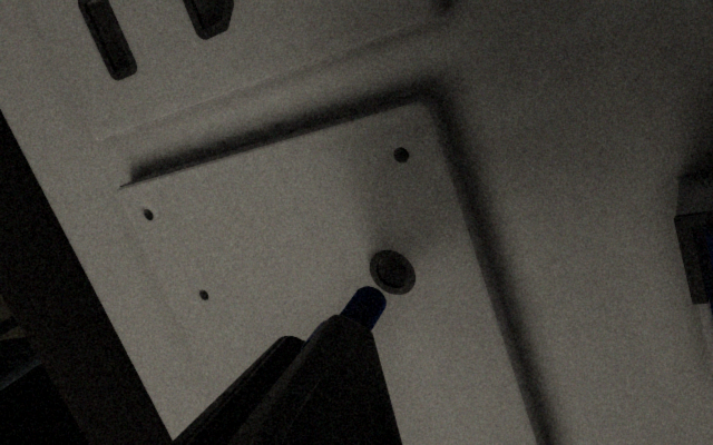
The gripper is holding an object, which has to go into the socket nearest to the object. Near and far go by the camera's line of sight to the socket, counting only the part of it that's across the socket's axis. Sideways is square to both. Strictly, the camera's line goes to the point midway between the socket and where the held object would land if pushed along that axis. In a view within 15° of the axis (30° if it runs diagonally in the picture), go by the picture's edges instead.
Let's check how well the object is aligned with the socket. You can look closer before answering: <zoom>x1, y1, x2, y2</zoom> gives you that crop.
<zoom>310, 240, 430, 360</zoom>
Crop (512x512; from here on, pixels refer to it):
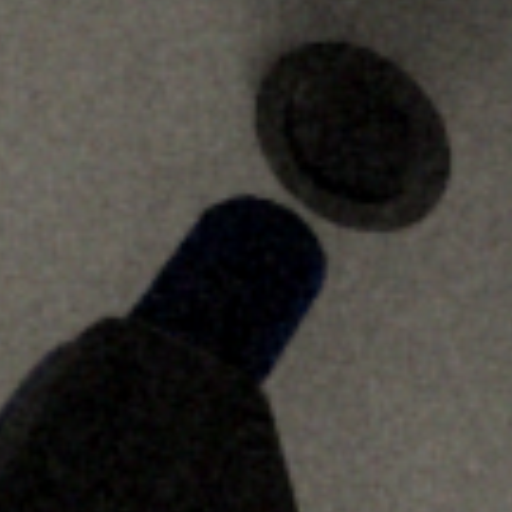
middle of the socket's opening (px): (350, 138)
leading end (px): (259, 256)
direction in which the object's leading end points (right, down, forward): [0.34, -0.36, 0.87]
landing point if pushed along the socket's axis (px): (324, 180)
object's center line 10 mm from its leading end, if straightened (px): (178, 348)

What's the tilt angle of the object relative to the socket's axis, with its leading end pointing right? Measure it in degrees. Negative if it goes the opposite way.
-3.8

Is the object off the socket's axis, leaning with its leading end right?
no

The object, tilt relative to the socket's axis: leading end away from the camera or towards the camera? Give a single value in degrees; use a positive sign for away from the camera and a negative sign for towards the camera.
8.0

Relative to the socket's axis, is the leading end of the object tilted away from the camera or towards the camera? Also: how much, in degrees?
8.0° away

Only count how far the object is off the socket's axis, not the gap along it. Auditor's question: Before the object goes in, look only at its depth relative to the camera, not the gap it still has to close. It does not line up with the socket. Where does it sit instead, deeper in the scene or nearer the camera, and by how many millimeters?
Deeper in the scene, 3.8 mm

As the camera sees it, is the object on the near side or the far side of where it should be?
the far side
